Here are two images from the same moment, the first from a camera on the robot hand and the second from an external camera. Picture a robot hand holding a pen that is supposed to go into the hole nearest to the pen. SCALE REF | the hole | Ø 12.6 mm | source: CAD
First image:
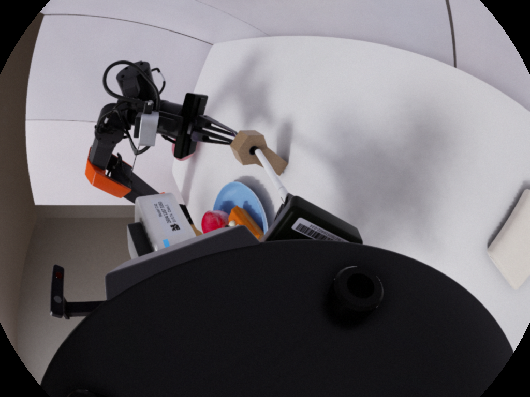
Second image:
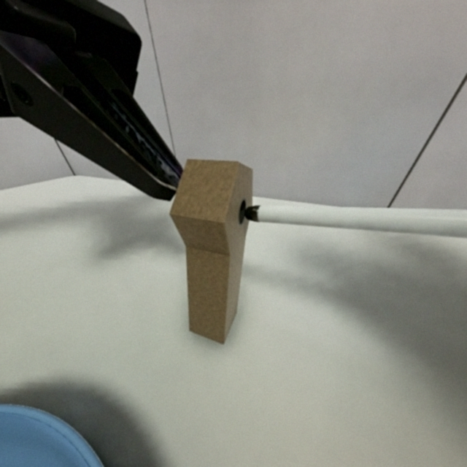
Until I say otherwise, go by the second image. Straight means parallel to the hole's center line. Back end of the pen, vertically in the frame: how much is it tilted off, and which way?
4.6°, up
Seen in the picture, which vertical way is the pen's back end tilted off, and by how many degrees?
Up, 4.6°
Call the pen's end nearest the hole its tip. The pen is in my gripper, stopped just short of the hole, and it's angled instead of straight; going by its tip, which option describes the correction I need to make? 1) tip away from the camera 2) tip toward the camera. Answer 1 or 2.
2
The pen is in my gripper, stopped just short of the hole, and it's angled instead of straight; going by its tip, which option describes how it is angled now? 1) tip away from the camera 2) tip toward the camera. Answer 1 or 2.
1
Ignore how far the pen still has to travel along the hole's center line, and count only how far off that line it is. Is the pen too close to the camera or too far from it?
Too far
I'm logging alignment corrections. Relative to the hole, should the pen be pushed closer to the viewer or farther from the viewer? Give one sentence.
It should be pushed closer to the viewer.
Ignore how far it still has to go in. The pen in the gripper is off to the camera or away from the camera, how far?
Away from the camera, 4 mm.
